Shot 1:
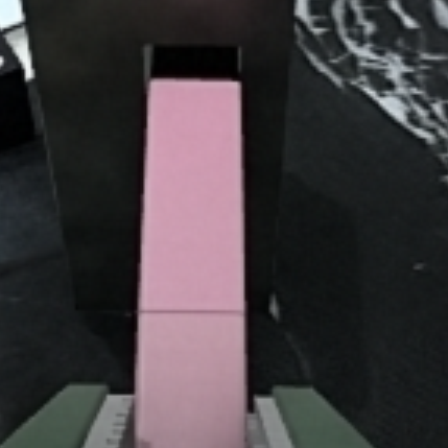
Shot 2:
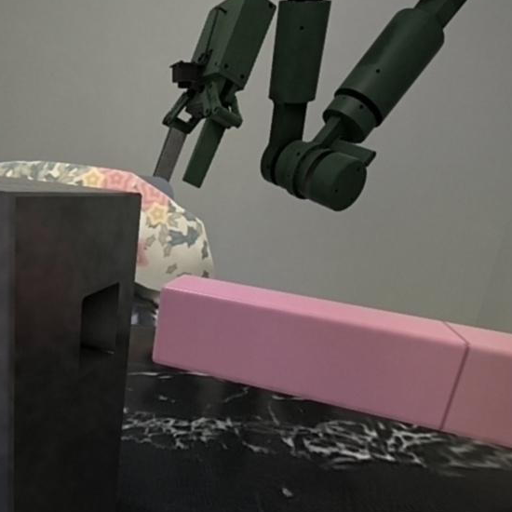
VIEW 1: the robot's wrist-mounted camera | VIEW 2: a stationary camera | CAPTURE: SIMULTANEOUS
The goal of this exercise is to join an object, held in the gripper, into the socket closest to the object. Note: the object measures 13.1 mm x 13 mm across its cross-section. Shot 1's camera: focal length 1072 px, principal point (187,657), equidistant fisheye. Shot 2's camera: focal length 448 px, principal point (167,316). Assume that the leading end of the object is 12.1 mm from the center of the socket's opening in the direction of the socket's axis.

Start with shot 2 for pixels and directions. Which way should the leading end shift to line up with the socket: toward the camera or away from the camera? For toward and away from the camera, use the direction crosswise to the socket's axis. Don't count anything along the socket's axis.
away
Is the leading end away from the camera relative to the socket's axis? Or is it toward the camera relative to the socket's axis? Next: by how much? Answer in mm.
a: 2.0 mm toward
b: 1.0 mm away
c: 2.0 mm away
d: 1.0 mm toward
d
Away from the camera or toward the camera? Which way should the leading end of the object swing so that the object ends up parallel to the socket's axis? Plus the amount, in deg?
away, 1°
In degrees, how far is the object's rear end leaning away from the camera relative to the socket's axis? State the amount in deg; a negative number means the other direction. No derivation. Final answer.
1
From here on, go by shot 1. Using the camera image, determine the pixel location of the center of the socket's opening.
(192,79)
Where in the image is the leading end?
(194,108)
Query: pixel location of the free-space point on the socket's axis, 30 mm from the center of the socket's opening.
(187,216)
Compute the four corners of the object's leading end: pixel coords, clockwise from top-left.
(149,77), (240,79), (236,139), (150,137)
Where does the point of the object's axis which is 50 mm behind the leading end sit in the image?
(190,389)
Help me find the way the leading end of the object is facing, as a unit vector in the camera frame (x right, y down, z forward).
[0.01, -0.96, 0.28]
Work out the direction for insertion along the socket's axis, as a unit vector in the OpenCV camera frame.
[0.03, -0.96, 0.29]
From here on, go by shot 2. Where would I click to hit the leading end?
(167,315)
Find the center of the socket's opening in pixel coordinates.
(100,328)
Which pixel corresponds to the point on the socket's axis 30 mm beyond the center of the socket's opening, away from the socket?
(266,364)
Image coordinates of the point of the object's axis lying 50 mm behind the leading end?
(496,384)
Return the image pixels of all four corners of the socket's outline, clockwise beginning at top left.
(82,297), (120,281), (114,353), (77,381)
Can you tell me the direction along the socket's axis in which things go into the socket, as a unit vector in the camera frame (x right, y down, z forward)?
[-0.95, -0.19, 0.27]
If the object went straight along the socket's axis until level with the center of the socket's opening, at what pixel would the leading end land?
(103,302)
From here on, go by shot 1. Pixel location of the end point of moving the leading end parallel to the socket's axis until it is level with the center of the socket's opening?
(196,57)
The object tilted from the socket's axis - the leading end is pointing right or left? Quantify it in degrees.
left, 1°
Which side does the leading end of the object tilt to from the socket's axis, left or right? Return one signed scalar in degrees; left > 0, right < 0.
1
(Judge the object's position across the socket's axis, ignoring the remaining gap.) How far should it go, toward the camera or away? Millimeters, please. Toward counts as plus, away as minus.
-4.7 mm
